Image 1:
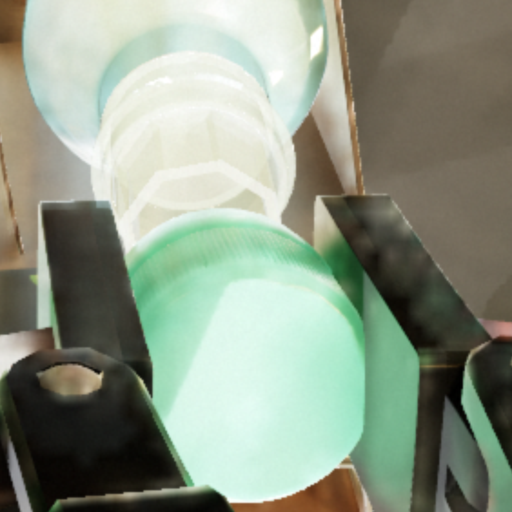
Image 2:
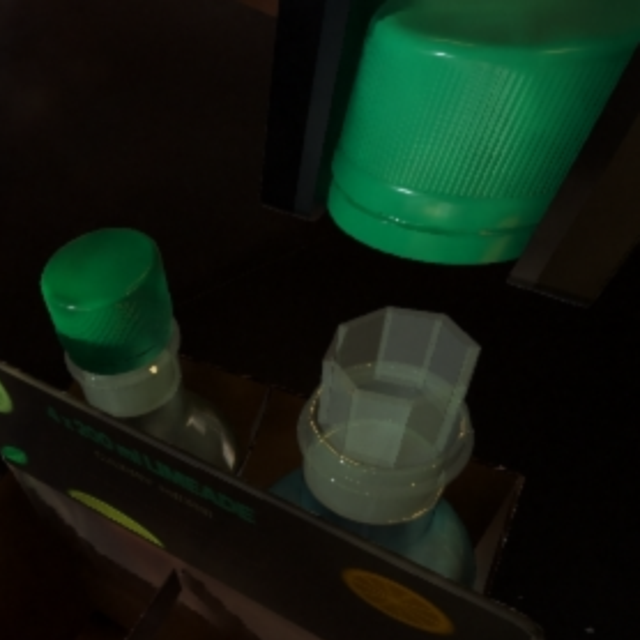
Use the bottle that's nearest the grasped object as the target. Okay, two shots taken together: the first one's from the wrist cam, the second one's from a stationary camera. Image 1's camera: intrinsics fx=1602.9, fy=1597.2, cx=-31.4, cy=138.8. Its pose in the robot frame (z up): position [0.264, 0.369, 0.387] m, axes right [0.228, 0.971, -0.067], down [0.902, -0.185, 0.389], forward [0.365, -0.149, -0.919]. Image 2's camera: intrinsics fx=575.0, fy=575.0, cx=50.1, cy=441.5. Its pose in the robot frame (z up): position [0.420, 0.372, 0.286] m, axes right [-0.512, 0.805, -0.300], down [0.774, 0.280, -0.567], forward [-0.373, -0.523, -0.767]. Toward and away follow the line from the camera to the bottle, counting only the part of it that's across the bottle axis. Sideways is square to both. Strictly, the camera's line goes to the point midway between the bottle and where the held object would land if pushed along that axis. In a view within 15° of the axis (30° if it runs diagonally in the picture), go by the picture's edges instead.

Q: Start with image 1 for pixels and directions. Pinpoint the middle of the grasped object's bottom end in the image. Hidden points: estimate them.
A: x=217, y=317

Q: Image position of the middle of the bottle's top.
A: x=202, y=235

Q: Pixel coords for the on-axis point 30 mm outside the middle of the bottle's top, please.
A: x=222, y=364

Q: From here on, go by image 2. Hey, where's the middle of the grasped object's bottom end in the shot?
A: x=439, y=205

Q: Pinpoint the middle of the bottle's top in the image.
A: x=399, y=354

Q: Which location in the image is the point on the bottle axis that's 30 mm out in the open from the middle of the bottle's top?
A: x=444, y=164

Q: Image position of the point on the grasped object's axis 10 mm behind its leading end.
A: x=475, y=114

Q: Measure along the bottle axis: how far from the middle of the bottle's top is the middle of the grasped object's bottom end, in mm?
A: 23.7 mm

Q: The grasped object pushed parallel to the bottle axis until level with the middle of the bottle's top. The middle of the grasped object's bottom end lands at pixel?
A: x=405, y=345

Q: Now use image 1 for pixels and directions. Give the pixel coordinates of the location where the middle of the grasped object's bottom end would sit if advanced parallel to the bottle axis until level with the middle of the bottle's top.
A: x=202, y=221

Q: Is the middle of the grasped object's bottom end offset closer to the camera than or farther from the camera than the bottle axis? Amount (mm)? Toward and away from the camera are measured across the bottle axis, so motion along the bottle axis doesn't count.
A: 1.9 mm closer

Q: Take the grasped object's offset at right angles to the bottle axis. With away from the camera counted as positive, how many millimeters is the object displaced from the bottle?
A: -1.9 mm

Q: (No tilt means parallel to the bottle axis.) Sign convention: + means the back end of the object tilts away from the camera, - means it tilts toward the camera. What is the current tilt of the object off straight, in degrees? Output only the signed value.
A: -9

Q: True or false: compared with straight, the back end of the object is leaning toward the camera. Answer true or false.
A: true

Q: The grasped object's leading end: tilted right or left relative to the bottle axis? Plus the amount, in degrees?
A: 6° left

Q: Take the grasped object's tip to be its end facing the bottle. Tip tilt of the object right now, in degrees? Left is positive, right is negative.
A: +6°

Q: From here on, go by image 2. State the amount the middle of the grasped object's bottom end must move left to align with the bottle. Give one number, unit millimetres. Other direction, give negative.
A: +0.5
